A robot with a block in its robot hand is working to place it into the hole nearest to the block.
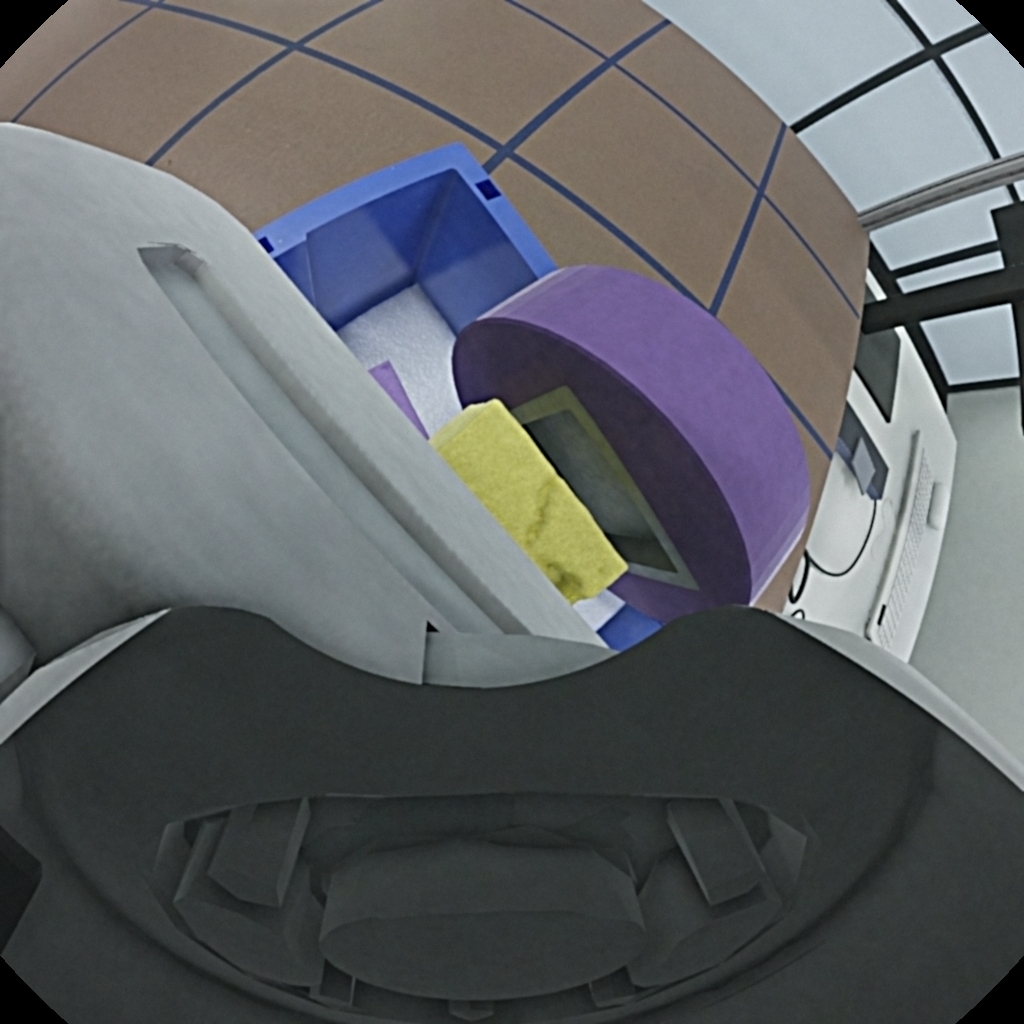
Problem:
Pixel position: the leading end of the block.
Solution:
(541, 473)
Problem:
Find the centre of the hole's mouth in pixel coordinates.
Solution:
(579, 496)
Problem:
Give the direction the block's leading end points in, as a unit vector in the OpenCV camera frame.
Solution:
[0.76, -0.65, 0.03]
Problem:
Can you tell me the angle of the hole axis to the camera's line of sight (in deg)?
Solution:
68.7°
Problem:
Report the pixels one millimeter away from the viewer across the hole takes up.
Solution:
1.0
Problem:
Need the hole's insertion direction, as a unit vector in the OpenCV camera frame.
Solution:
[0.73, -0.64, 0.24]
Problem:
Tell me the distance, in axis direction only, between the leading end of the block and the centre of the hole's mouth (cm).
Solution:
1.2 cm
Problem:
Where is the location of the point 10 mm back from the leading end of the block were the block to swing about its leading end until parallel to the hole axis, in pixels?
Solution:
(518, 493)
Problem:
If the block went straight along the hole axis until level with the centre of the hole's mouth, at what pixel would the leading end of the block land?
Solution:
(566, 451)
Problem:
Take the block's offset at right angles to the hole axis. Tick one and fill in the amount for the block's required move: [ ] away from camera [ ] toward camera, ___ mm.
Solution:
Away from camera, 18 mm
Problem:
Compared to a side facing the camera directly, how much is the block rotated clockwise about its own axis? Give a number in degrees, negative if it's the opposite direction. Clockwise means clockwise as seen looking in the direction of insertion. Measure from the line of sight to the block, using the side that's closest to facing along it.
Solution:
+15.4
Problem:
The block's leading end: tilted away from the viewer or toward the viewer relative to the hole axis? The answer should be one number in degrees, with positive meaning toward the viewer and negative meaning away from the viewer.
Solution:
+12.4
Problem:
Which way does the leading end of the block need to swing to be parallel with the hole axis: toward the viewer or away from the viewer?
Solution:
away
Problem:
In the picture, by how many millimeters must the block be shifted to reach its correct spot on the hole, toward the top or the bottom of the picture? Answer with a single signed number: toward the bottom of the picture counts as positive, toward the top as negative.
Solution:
+14 mm
